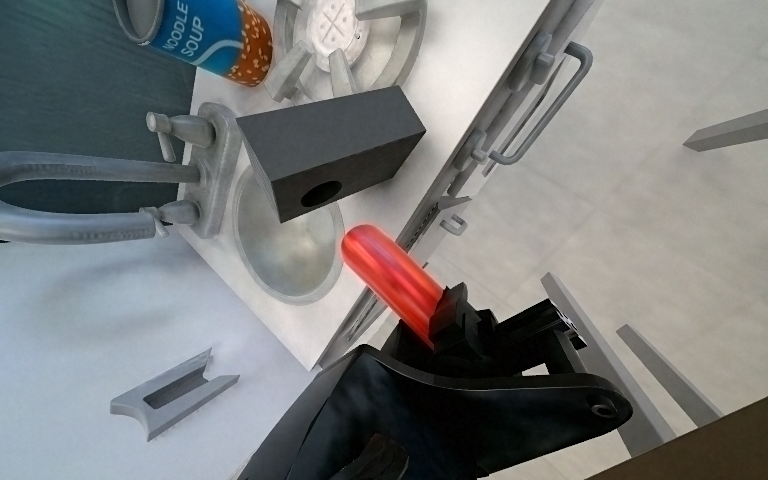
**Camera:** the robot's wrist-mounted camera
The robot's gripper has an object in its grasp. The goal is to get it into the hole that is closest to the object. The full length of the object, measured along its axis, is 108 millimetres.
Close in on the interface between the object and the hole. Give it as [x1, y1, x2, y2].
[260, 110, 520, 370]
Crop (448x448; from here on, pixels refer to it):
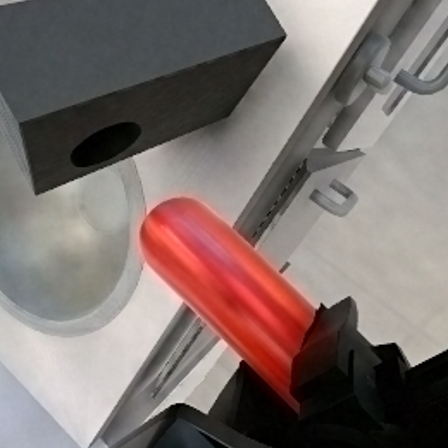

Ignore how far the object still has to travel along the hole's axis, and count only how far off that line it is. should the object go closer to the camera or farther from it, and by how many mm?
farther from the camera, 12.7 mm

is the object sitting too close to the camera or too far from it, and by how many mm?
too close to the camera, 12.7 mm

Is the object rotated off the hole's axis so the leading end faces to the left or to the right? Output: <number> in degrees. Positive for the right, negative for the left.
-15
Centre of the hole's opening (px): (106, 145)
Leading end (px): (152, 210)
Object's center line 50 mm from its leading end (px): (269, 326)
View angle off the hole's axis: 70°
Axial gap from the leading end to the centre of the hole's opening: 0.0293 m
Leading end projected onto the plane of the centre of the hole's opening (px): (105, 129)
